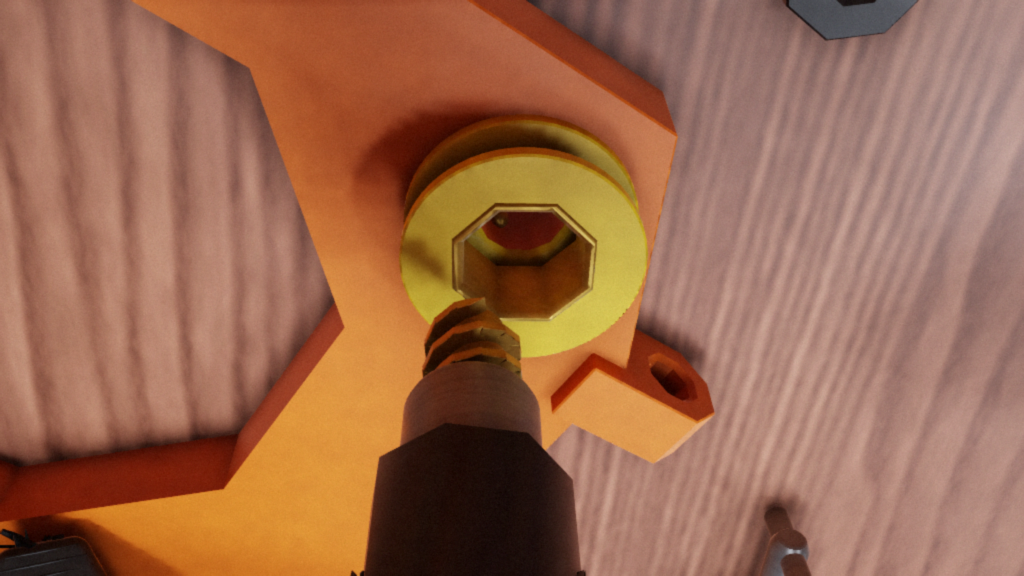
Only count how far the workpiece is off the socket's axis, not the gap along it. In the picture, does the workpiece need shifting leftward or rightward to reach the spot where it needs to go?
It needs shifting rightward.
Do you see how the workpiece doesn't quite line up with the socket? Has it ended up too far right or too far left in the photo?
It's ended up too far left.
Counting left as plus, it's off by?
6.9 mm
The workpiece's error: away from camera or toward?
Away from the camera.
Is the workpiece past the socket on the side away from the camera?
Yes
